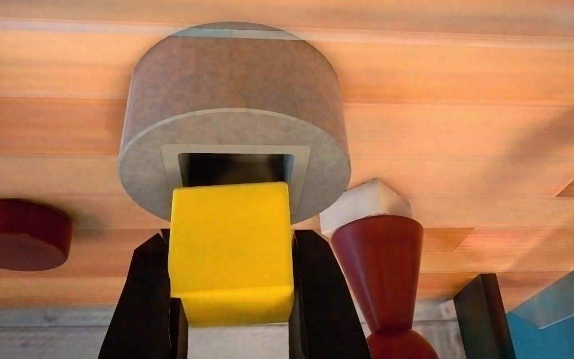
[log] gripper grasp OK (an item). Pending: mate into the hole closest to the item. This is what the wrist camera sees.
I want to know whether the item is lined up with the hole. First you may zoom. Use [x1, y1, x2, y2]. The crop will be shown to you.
[150, 109, 400, 359]
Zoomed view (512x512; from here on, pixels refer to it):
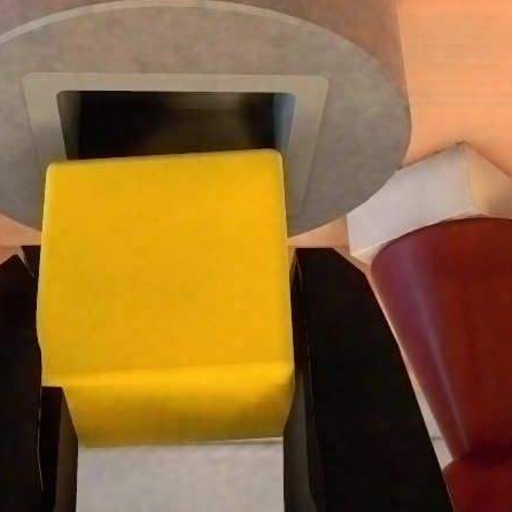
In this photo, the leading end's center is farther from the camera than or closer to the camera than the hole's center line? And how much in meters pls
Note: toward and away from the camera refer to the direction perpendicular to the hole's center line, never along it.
Farther, 0.0030 m
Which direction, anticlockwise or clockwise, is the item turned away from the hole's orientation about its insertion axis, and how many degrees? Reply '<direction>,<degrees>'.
anticlockwise,7
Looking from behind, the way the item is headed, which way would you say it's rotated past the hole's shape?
Counterclockwise.
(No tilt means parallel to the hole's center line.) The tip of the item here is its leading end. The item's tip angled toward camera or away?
toward
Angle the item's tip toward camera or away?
away
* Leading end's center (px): (177, 204)
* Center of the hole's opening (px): (177, 153)
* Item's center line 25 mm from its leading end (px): (176, 382)
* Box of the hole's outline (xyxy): [54, 90, 297, 205]
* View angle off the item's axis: 63°
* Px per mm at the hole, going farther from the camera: 3.8
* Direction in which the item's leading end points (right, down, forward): [-0.05, -0.86, 0.50]
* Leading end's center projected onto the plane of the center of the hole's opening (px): (177, 164)
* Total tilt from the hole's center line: 2°
